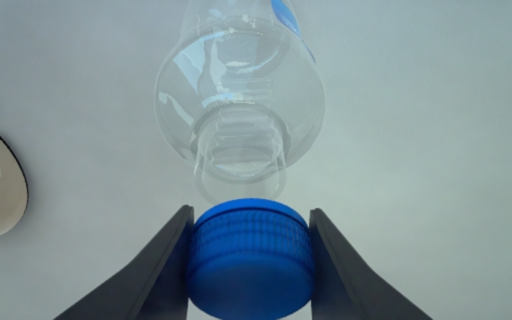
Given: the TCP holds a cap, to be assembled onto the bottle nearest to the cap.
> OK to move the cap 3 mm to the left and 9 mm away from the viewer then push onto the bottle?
Not yet. That move goes the wrong way. Tilt the cap's back end 3 degrees toward the viewer, pivoting on its leading end. Shift the cap 3 mm to the left and 9 mm toward the viewer. Then slide it straight on.
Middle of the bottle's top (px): (240, 179)
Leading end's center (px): (250, 238)
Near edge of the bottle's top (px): (239, 141)
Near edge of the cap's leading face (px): (250, 197)
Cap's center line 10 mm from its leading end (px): (251, 270)
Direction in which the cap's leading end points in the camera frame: [-0.02, -0.65, 0.76]
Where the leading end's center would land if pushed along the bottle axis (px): (249, 202)
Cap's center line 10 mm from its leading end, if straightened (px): (251, 269)
